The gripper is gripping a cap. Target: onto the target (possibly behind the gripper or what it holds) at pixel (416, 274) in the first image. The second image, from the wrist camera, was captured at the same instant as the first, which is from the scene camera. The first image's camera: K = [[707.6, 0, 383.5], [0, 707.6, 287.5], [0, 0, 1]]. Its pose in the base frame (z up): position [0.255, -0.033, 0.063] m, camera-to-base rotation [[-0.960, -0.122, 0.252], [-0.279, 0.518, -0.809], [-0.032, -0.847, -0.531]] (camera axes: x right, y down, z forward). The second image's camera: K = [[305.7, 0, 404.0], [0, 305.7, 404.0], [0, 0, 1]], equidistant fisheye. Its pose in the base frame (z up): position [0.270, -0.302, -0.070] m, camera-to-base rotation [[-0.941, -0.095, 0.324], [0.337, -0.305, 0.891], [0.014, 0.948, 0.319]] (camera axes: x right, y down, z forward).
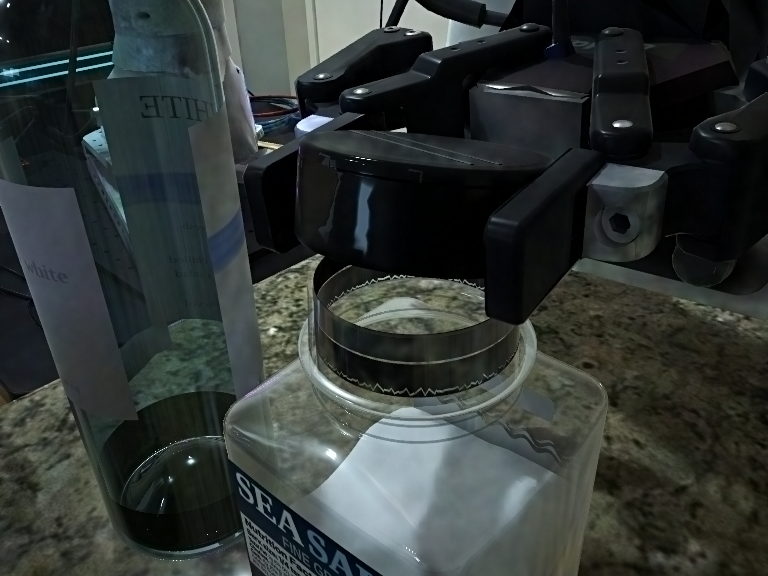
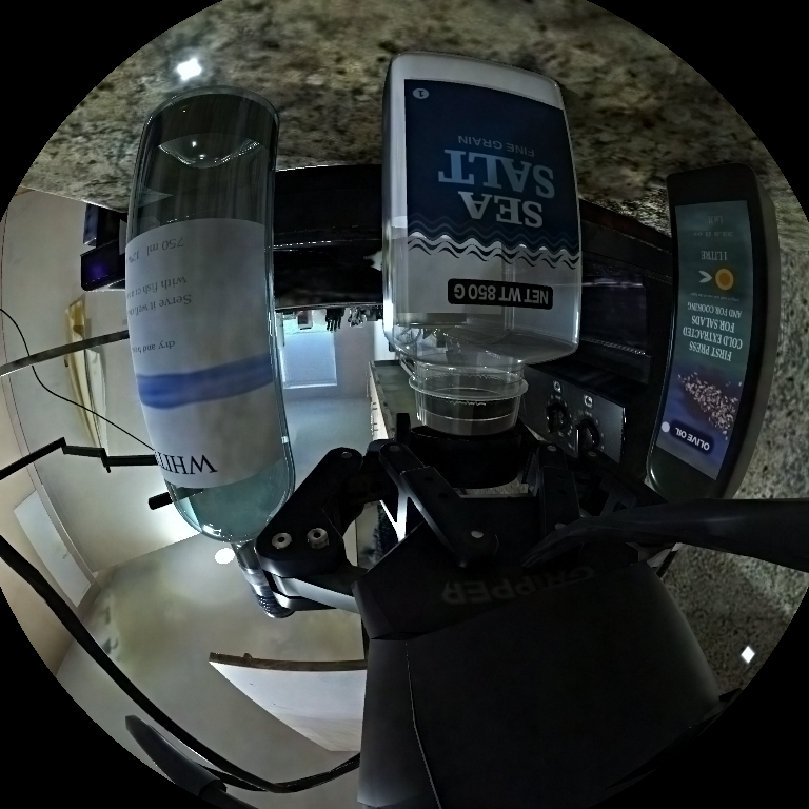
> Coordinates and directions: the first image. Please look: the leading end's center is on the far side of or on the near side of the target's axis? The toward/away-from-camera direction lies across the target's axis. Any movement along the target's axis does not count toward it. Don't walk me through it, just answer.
far side

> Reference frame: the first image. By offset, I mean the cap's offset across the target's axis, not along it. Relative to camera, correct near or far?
Near

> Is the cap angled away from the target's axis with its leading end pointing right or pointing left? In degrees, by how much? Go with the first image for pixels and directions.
left, 6°

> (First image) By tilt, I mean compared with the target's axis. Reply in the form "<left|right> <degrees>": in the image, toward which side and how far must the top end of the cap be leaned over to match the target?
left 6

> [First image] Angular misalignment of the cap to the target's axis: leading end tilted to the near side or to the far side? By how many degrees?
near side, 14°

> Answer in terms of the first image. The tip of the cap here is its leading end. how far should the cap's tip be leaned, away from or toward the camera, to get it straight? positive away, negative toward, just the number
+14°
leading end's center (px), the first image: (418, 240)
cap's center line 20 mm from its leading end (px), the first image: (428, 149)
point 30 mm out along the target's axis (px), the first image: (414, 145)
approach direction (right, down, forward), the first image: [0.03, 0.85, 0.53]
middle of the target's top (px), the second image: (466, 415)
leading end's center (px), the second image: (465, 431)
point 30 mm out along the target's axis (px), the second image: (462, 469)
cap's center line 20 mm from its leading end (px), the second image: (462, 471)
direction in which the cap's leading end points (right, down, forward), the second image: [0.03, -1.00, -0.06]
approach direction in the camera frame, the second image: [-0.01, -0.95, -0.32]
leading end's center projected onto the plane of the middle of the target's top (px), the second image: (465, 417)
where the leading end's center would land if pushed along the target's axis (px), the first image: (418, 268)

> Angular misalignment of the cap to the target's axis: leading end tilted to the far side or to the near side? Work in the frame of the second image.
far side

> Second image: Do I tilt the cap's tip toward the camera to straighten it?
Yes.
